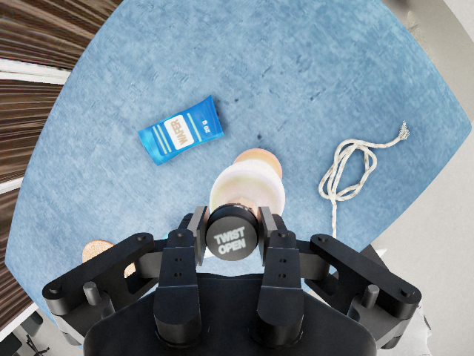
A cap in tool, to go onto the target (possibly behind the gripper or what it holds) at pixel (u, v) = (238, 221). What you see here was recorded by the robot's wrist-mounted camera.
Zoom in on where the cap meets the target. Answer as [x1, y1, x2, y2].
[190, 180, 290, 280]
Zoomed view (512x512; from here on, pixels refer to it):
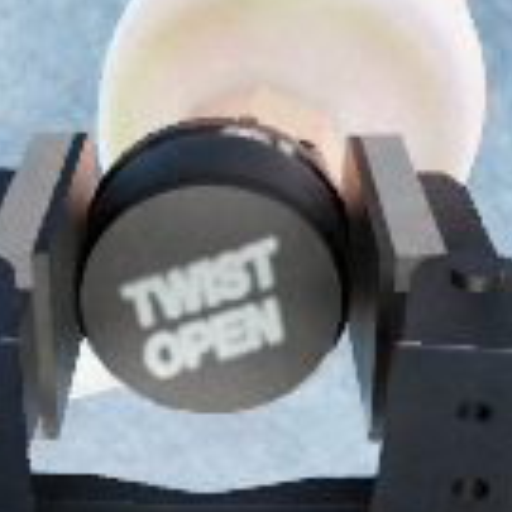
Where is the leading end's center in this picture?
[217, 241]
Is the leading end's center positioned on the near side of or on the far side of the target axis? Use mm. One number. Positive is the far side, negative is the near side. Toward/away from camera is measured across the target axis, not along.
-2
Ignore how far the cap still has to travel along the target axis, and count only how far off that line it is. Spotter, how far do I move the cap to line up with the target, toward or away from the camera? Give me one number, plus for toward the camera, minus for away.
-2 mm
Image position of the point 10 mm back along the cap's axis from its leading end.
[216, 277]
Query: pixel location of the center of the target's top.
[246, 209]
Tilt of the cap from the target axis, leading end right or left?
Left
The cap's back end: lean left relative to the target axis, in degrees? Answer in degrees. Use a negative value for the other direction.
-7.3
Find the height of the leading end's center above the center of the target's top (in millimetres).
15
